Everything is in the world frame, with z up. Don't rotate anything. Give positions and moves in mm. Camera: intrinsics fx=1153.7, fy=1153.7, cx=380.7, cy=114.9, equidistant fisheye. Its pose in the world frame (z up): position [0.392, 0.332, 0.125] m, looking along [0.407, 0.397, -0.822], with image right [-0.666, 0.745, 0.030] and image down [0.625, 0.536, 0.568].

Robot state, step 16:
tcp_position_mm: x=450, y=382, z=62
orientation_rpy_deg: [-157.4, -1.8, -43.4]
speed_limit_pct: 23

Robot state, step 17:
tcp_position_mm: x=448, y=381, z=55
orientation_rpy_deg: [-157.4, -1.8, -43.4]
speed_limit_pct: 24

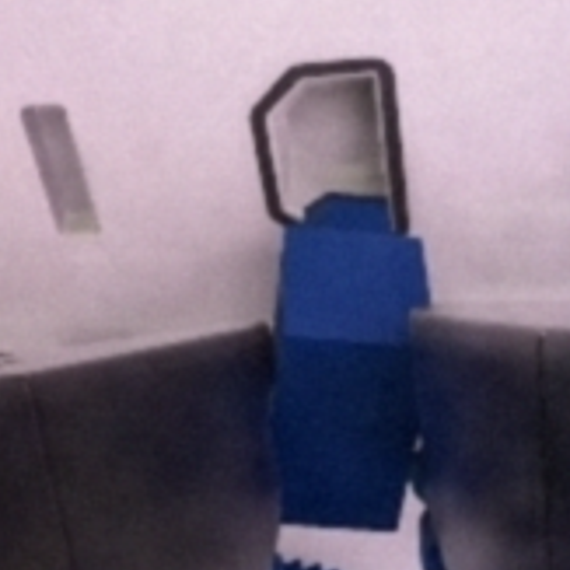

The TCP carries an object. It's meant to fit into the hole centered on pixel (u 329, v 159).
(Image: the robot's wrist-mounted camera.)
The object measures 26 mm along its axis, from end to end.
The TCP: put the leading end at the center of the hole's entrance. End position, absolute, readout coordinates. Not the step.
x=441, y=374, z=51
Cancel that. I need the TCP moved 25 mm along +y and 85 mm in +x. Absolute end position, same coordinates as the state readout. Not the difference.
x=533, y=406, z=55
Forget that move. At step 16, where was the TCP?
x=450, y=382, z=62
